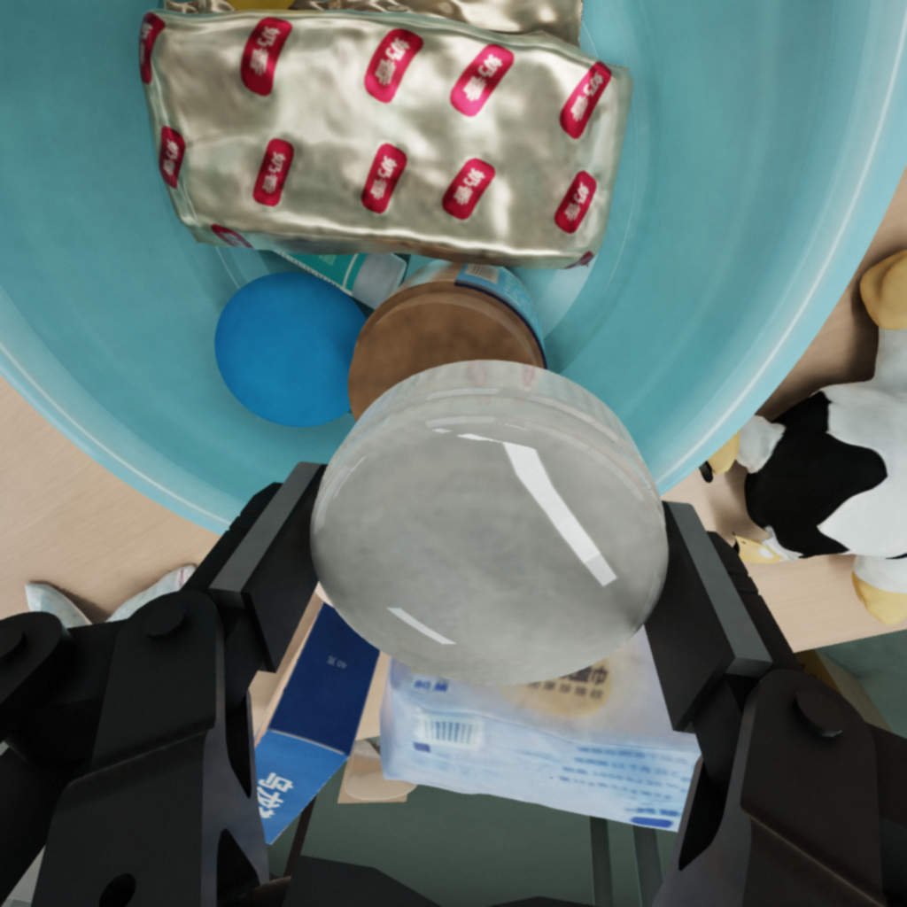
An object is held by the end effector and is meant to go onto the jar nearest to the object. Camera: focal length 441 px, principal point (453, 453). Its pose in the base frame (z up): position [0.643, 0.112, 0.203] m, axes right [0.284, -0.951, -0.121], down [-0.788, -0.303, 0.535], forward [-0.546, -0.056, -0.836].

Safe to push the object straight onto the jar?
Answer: No. Swing the object's tail end 3 degrees away from the camera, pivoting on its leading end. Move the object 17.3 mm left. Then guide it straight on.
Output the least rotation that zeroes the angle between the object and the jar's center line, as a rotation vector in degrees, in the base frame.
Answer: [0, -3, 0]
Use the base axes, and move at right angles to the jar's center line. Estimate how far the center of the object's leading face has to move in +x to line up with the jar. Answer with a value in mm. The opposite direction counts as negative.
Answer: -1.8
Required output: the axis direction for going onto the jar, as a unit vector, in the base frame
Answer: [0.00, 0.00, -1.00]
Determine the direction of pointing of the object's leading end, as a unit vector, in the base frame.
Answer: [-0.05, -0.01, -1.00]
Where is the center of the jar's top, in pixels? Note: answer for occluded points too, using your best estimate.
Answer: (442, 402)
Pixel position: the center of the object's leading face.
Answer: (486, 505)
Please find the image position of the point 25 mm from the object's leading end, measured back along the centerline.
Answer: (479, 585)
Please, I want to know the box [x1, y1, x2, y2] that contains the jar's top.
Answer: [348, 302, 540, 480]
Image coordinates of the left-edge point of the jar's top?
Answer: (346, 382)
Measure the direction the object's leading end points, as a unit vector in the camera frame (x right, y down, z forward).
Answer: [0.12, -0.50, 0.86]
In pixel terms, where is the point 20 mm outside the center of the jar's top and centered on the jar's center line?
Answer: (431, 432)
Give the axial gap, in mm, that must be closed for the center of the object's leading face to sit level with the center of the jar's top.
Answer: 46.1 mm
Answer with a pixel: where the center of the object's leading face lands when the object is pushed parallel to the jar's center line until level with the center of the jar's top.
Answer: (494, 413)
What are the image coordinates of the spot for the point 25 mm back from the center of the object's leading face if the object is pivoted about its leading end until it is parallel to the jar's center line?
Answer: (478, 590)
